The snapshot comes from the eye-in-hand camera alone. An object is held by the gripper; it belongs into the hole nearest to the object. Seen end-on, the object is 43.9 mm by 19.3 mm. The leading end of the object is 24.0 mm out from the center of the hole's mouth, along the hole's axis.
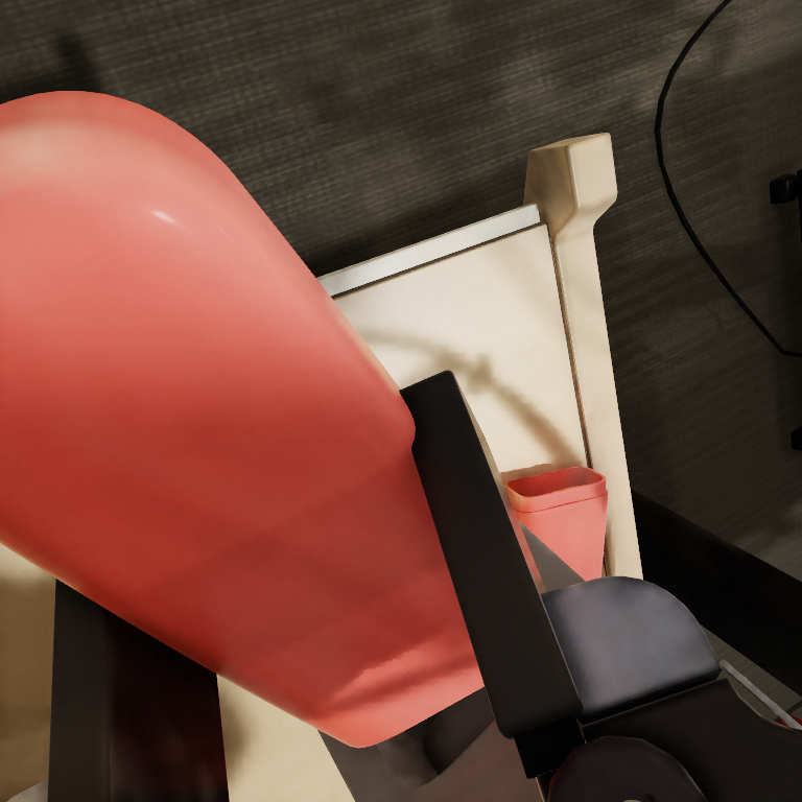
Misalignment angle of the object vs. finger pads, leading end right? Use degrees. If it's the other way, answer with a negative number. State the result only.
2
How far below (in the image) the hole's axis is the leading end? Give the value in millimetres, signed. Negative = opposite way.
1.9
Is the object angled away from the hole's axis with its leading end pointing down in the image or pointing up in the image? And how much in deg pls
Down, 2°
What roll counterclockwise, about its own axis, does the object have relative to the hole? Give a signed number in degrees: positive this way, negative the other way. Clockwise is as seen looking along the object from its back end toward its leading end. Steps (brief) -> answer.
Across its leading end, its midline runs from [335, 711] to [537, 596]
Matched to the hole, that would run from [346, 738] to [520, 573]
So it's rolled about 14° clockwise
Answer: -14
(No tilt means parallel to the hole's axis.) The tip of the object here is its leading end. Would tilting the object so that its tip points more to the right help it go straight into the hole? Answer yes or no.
yes
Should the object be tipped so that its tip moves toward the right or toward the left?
Its tip should move toward the right.
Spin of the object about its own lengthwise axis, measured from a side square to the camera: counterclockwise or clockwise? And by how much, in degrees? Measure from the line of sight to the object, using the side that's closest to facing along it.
Clockwise, 23°
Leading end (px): [435, 654]
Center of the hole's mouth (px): [461, 678]
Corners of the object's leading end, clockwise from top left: [322, 664], [513, 554], [564, 642], [349, 764]
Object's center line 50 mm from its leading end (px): [305, 533]
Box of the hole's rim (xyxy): [370, 579, 558, 787]
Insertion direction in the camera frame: [0.44, 0.56, 0.71]
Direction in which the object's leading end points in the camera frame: [0.38, 0.60, 0.70]
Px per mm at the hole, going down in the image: 4.9
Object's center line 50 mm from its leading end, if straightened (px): [282, 549]
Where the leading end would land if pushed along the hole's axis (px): [480, 684]
